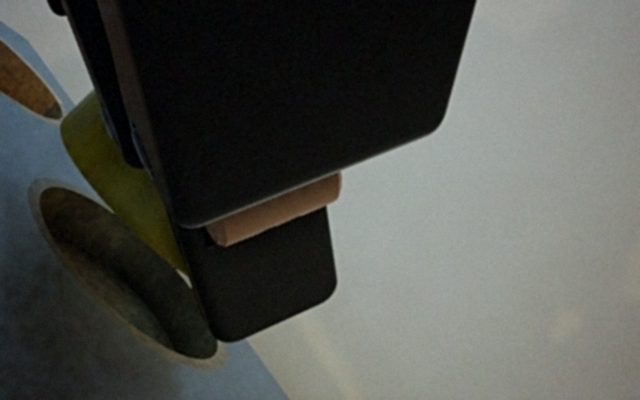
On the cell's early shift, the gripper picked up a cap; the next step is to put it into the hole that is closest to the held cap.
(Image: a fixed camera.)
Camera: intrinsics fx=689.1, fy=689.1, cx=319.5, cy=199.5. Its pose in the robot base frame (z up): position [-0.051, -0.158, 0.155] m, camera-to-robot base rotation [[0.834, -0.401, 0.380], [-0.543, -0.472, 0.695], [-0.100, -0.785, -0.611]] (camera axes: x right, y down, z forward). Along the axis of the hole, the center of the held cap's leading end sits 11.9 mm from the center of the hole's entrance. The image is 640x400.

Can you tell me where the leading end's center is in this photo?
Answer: [152, 211]

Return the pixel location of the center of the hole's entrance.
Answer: [134, 270]

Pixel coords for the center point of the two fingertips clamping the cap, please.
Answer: [225, 241]

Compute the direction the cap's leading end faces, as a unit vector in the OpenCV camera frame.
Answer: [-0.73, 0.69, 0.04]

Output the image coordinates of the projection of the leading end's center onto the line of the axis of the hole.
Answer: [180, 225]

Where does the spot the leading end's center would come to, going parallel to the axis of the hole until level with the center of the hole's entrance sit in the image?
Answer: [103, 259]

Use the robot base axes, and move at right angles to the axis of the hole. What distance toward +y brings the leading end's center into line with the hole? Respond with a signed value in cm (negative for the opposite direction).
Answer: 0.27

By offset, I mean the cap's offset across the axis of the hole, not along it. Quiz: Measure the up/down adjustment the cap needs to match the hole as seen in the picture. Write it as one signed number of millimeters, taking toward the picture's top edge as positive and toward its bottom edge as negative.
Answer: -5.2 mm

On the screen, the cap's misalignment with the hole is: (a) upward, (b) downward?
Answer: (a) upward

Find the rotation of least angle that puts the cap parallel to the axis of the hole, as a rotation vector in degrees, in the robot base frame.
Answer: [0, 0, 0]

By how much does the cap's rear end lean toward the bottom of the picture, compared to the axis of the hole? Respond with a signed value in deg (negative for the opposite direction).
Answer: 0.5

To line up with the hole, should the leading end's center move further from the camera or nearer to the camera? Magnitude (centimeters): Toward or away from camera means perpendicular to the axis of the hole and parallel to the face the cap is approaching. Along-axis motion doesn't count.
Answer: 0.75 cm further

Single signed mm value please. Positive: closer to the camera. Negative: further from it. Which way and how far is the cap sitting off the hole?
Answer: 7.5

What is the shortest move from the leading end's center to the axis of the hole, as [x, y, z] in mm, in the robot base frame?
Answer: [4.6, 2.7, -7.5]
